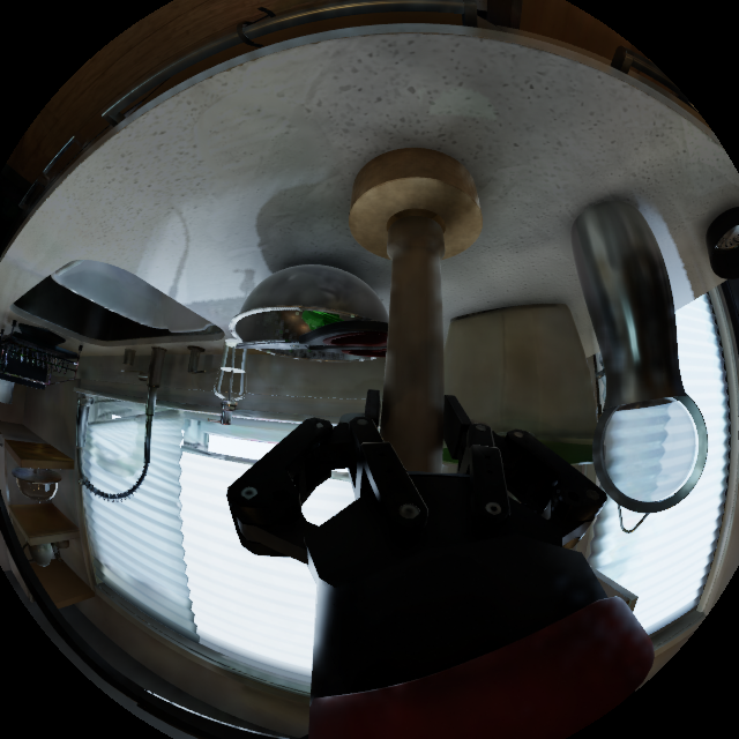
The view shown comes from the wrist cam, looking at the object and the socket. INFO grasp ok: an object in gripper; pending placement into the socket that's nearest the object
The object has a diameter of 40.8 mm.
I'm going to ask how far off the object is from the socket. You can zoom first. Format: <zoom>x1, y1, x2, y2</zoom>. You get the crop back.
<zoom>220, 160, 550, 490</zoom>
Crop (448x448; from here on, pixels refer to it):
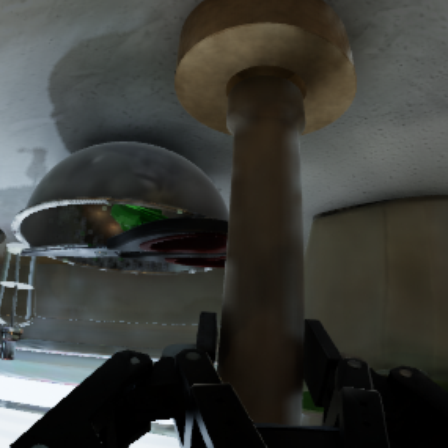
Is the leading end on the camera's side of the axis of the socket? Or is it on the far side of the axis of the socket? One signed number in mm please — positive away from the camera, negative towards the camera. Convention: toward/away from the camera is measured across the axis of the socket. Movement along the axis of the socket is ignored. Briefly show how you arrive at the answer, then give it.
Leading end at [265, 97], socket at [266, 91]
Gap along the axis ≈ 2.0 mm
Pushed straight in, it lands at [265, 95]
Its miss has a component of 3.3 px away from the camera
Scale that way ≈ 1.16 px/mm
Offset = 3.3 / 1.16 = 2.8 mm
=> 2.8
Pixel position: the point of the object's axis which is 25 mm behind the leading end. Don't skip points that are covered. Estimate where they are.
[266, 135]
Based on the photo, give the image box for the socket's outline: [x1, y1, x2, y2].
[225, 65, 306, 114]
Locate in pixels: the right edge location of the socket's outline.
[306, 91]
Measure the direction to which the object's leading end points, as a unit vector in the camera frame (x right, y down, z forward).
[0.07, -0.97, 0.22]
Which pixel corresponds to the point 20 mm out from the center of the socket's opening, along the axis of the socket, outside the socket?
[267, 121]
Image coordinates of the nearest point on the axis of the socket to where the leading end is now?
[266, 94]
